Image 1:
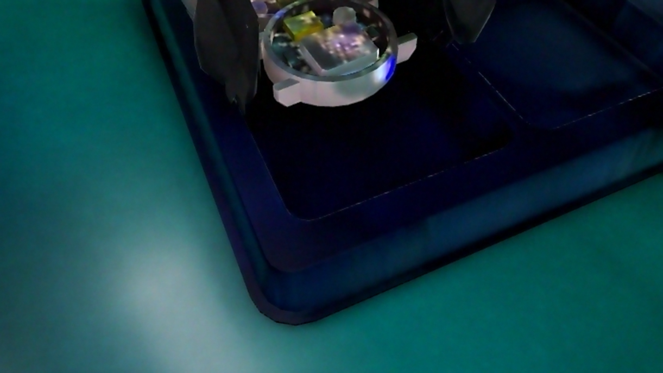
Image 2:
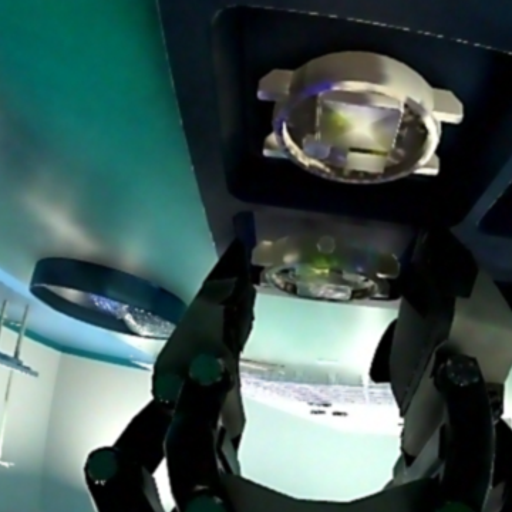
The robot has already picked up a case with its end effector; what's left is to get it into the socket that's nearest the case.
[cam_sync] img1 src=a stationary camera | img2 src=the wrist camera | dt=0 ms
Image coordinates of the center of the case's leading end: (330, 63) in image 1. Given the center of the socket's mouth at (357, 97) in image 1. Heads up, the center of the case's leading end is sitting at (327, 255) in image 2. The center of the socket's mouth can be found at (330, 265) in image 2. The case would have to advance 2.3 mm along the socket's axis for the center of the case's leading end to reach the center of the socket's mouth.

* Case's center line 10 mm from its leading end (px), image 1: (329, 34)
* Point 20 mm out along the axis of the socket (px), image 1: (359, 36)
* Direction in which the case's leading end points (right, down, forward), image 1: [0.01, 0.57, 0.82]
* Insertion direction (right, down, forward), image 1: [0.02, 0.59, 0.81]
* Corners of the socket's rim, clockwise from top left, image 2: (232, 208), (447, 237), (396, 301), (246, 283)
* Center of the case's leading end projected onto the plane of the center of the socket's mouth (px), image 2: (327, 248)
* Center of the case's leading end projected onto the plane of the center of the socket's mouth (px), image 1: (330, 69)
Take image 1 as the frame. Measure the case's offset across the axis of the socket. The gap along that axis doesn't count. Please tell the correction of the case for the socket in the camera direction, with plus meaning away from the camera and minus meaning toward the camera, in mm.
-11.6 mm
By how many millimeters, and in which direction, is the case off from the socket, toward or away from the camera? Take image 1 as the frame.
11.6 mm away from the camera
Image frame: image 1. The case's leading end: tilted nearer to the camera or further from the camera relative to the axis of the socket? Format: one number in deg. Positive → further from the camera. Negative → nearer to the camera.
2
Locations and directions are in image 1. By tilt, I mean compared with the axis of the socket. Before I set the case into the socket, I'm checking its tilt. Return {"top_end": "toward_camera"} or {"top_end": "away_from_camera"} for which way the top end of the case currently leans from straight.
{"top_end": "toward_camera"}
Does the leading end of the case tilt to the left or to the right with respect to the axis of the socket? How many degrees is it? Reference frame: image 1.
Left, 1 deg
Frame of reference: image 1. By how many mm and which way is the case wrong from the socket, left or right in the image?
7.7 mm left
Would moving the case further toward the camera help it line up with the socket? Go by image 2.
No
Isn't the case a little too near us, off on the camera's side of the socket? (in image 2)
Yes
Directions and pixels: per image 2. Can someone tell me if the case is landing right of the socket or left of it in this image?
It's landing left of it.
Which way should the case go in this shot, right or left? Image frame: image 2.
It should go right.
